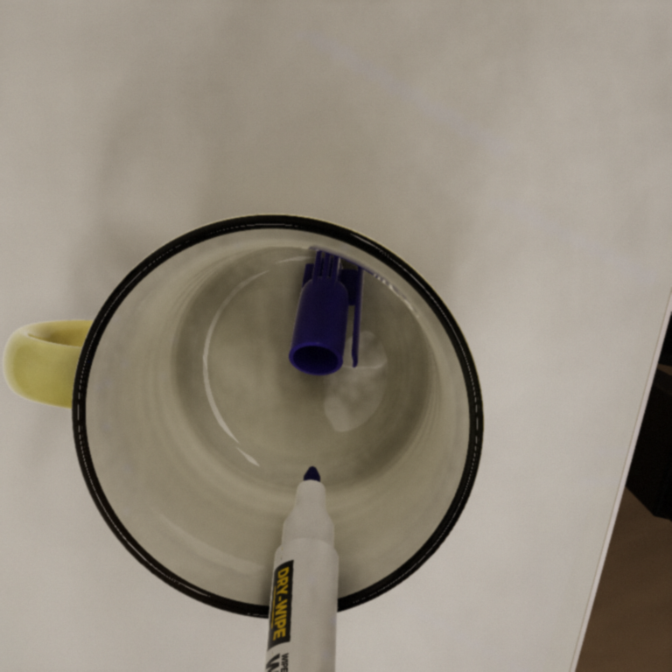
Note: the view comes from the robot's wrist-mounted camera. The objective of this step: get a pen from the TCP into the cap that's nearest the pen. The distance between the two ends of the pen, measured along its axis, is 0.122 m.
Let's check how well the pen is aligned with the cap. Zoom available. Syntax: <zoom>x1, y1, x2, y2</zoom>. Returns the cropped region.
<zoom>200, 250, 470, 520</zoom>
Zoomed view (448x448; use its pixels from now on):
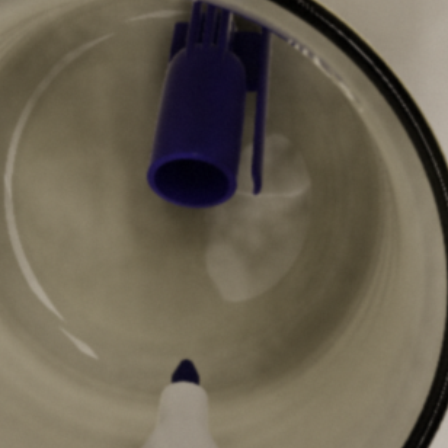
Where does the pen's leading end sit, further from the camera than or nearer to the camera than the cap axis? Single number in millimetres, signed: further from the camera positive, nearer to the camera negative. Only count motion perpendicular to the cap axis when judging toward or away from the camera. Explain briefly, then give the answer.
Leading end at [186, 361], cap at [191, 182]
Gap along the axis ≈ 32.9 mm
Pushed straight in, it lands at [208, 195]
Its miss has a component of 10.6 px further from the camera
Scale that way ≈ 3.41 px/mm
Offset = 10.6 / 3.41 = 3.1 mm
=> +3.1
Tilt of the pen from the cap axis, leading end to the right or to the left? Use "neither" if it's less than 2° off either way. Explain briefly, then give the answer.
Leading end at [186, 361]
10 mm back along its center line: [183, 410]
If it were straight, that would be at [179, 418]
The difference has a component of 3.1 px to the right
At about 6.51 px/mm, that's 3.1 / 6.51 = 0.5 mm
Its back end leans asin(0.5 / 10) = 3° that way, so its leading end points to the left
=> Left
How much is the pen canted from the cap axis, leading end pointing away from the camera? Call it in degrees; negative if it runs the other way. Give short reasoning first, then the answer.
If it were straight, the pen would be seen about 61° from end-on
It's seen about 48° from end-on
Its back end leans 61 - 48 = 13° nearer to the camera, so its leading end points further from the camera
=> +13
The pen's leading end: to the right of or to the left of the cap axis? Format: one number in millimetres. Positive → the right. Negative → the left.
+3.2
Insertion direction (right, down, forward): [0.10, -0.78, 0.62]
